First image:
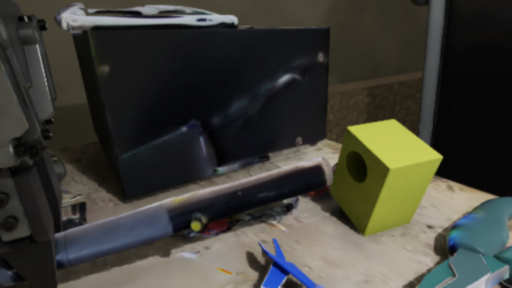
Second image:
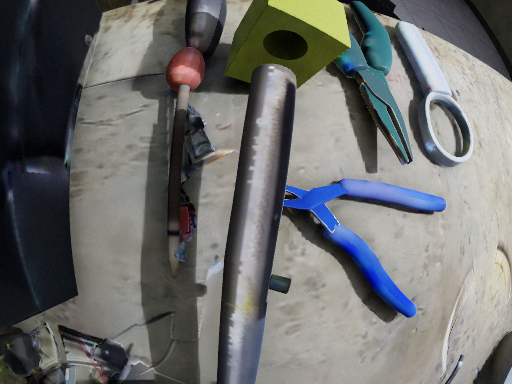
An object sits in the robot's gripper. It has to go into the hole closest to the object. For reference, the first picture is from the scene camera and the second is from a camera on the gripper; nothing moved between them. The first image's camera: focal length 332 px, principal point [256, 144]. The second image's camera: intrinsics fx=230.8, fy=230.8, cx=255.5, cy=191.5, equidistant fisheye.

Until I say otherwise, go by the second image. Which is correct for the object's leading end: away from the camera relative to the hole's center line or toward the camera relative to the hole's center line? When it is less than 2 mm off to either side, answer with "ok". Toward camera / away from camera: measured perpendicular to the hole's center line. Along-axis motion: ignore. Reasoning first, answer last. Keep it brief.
The second image: leading end at [274, 75], hole at [285, 46]
The first image: leading end at [325, 170], hole at [356, 166]
Let g be the gap along the axis, d the offset away from the second image's camera, and s the offset to the right in the second image
s ≈ -3.6 mm
In the second image it looks 13.0 mm out along the axis: 0.7 g + 0.71 d + 0.02 s = 13.0
In the first image it looks -1.5 mm across the axis (down is positive): 0.94 d + 0.35 s = -1.5
Solving: g = 18.9 mm, d = -0.3 mm
Final answer: ok
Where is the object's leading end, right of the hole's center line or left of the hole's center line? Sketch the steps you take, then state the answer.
Leading end at [274, 75], hole at [285, 46]
Gap along the axis ≈ 18.9 mm
Pushed straight in, it lands at [277, 44]
Its miss has a component of 8.2 px left
Scale that way ≈ 2.23 px/mm
Offset = 8.2 / 2.23 = 3.7 mm
Final answer: Left
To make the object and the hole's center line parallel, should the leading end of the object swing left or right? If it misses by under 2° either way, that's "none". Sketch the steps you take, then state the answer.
Leading end at [274, 75]
50 mm back along its center line: [259, 198]
If it were straight, that would be at [261, 197]
The difference has a component of 2.0 px left
At about 2.89 px/mm, that's 2.0 / 2.89 = 0.7 mm
Its tail end leans asin(0.7 / 50) = 1° that way, so its leading end points right
Final answer: none
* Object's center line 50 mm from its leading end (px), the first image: [247, 194]
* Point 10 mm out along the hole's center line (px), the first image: [342, 169]
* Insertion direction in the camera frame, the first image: [0.93, -0.16, 0.33]
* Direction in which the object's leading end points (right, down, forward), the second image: [0.12, -0.99, 0.07]
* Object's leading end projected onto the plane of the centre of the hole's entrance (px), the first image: [352, 165]
